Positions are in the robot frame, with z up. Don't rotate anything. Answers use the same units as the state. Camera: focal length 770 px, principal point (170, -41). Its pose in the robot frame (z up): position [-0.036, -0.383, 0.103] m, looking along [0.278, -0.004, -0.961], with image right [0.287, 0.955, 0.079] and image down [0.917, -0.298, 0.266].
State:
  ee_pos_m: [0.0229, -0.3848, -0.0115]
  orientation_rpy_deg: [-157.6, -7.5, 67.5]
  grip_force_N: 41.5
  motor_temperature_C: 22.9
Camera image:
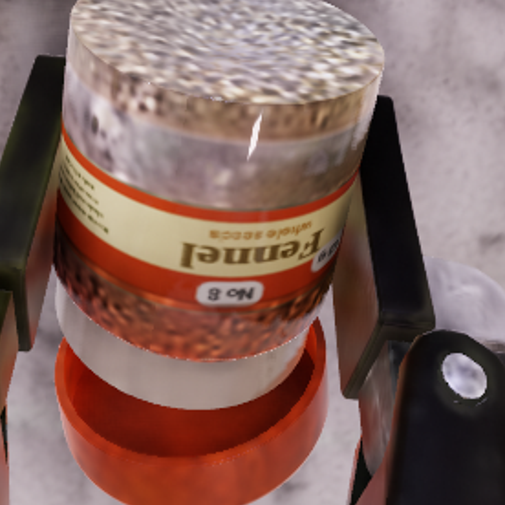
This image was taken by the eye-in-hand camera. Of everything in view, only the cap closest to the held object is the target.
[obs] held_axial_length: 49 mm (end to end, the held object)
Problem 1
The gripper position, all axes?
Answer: [0.0229, -0.3848, -0.0115]
